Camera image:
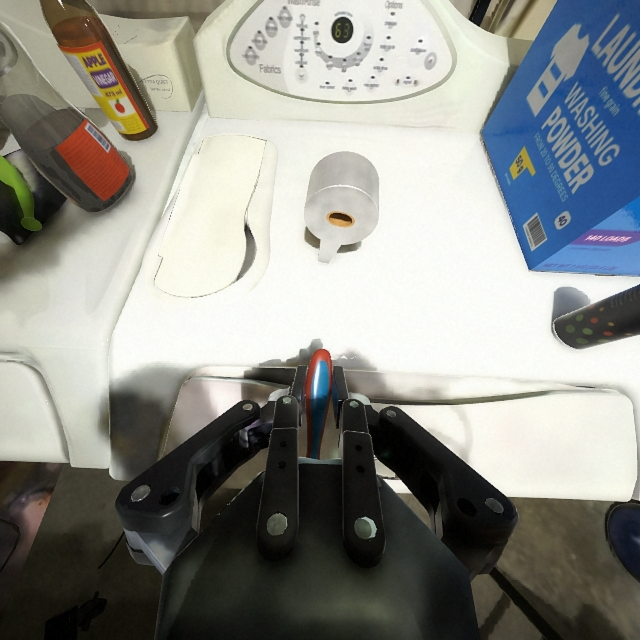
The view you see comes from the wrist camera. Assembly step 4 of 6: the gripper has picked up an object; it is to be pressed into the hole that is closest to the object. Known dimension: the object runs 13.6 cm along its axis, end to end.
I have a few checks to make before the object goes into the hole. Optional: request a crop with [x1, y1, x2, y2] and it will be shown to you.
[120, 90, 510, 480]
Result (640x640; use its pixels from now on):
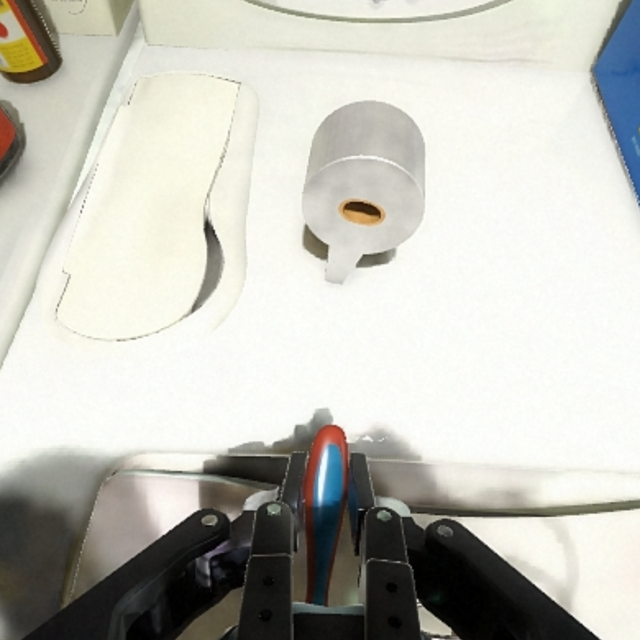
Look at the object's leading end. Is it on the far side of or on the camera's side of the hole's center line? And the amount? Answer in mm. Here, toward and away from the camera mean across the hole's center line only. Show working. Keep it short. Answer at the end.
Leading end at (332, 424), hole at (361, 212)
Gap along the axis ≈ 137.7 mm
Pushed straight in, it lands at (356, 196)
Its miss has a component of 15.6 px towards the camera
Scale that way ≈ 1.35 px/mm
Offset = 15.6 / 1.35 = 11.6 mm
Final answer: Camera's side, 11.6 mm
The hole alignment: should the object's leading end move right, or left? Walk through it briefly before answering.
Leading end at (332, 424), hole at (361, 212)
Gap along the axis ≈ 137.7 mm
Pushed straight in, it lands at (356, 196)
Its miss has a component of 7.0 px left
Scale that way ≈ 1.67 px/mm
Offset = 7.0 / 1.67 = 4.2 mm
Final answer: Right
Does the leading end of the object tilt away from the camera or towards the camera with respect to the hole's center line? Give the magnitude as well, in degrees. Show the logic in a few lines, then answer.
If it were straight, the object would be seen about 74° from end-on
It's seen about 91° from end-on
Its back end leans 91 - 74 = 17° away from the camera, so its leading end points towards the camera
Final answer: Towards, 17 degrees
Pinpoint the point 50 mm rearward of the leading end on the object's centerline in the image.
(321, 539)
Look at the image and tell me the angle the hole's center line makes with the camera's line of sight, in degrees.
44 degrees
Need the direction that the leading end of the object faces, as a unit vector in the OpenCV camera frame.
[0.10, -0.99, 0.09]
